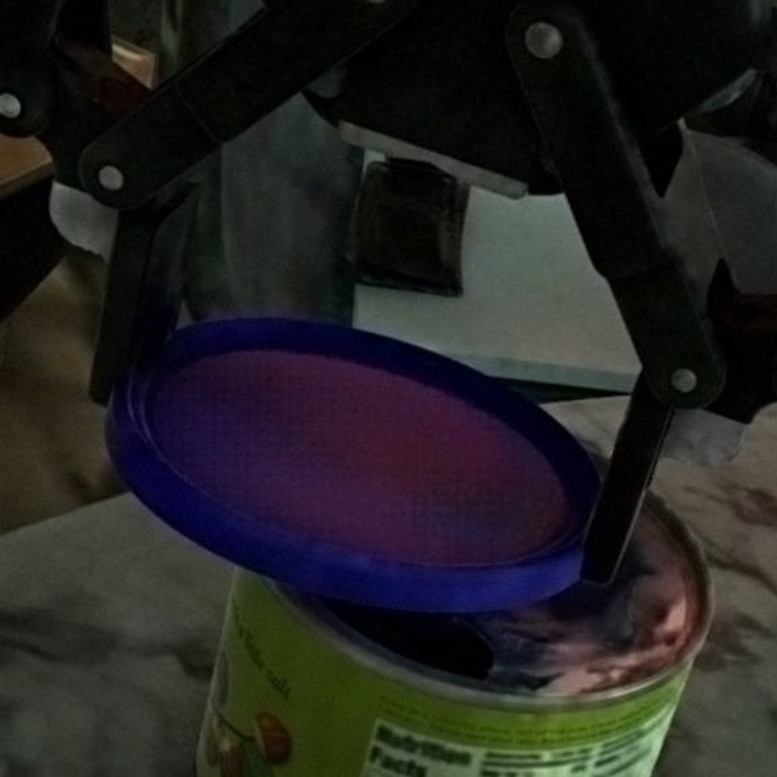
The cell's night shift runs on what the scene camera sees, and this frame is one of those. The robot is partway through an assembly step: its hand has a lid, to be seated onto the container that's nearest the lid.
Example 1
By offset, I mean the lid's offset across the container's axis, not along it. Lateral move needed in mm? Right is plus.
24.2 mm

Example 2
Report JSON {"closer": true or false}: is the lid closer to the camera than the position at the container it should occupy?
{"closer": true}

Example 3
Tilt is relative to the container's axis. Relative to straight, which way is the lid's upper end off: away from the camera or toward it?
Its upper end is off away from the camera.

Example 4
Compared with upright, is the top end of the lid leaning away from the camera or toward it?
away

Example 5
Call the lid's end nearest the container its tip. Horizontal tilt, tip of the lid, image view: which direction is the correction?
Right
